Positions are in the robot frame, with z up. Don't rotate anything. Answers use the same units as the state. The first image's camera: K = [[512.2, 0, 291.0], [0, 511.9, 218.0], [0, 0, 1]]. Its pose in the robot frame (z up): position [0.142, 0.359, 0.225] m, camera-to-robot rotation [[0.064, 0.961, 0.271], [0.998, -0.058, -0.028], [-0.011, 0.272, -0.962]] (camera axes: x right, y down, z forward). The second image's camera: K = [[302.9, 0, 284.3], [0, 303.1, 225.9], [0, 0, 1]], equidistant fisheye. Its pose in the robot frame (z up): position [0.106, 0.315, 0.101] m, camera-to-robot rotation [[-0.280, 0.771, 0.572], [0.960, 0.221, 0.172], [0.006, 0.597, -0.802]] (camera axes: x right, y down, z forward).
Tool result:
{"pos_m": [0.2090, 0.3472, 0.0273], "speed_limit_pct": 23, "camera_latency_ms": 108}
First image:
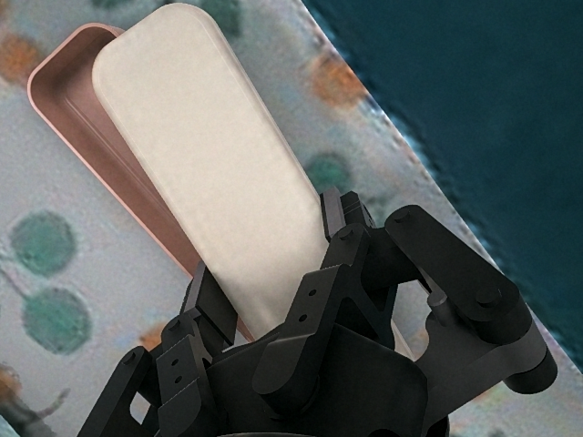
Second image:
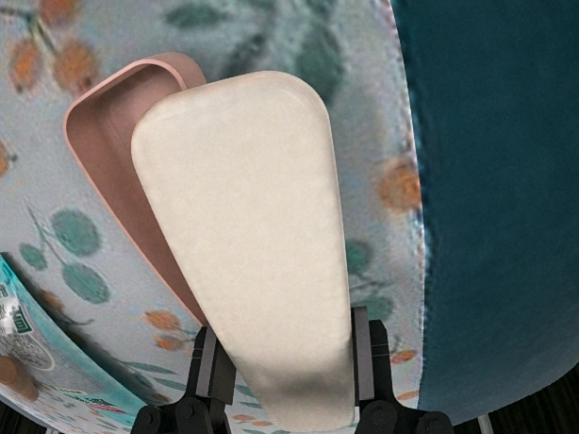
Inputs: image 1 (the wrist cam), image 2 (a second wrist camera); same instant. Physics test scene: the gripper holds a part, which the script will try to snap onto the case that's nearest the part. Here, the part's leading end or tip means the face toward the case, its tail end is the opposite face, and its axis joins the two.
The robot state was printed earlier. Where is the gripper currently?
[0.2090, 0.3472, 0.0273]
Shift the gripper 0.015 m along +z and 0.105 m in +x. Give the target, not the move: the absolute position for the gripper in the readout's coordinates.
[0.3140, 0.3472, 0.0423]
